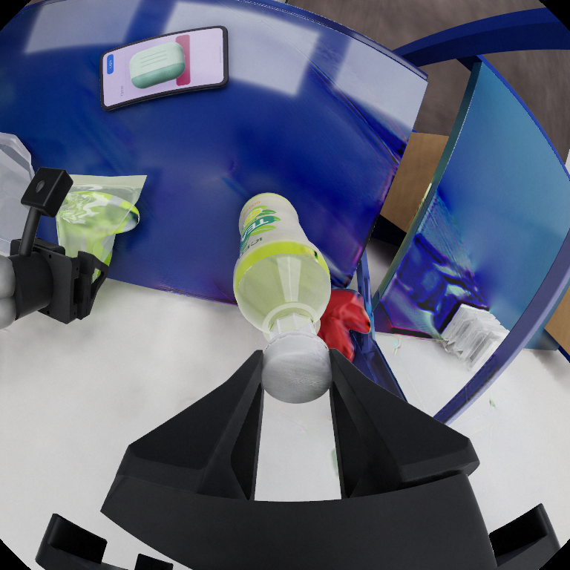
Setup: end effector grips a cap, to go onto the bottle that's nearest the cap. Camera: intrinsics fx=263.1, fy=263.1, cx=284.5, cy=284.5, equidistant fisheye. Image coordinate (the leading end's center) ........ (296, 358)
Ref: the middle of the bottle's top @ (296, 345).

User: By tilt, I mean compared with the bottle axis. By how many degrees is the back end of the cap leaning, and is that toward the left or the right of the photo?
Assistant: 8.0°, toward the left.

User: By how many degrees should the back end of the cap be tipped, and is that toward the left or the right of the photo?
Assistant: 8.0°, toward the right.

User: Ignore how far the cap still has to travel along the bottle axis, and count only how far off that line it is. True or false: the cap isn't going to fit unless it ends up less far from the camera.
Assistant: False

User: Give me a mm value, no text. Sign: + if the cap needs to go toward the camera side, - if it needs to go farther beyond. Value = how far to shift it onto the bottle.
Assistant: -4

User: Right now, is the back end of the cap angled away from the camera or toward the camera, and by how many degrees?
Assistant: Toward the camera, 11.4 degrees

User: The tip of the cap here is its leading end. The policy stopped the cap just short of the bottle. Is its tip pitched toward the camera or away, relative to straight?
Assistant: Its tip is pitched away from the camera.

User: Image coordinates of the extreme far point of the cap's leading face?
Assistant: (301, 381)

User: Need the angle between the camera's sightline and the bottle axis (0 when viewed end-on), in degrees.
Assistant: 46.6°

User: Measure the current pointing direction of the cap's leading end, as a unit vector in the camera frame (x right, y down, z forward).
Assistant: [0.03, -0.38, 0.92]

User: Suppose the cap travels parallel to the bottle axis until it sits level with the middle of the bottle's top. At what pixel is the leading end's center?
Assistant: (292, 341)

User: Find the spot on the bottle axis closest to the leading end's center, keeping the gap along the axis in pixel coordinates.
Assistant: (300, 362)
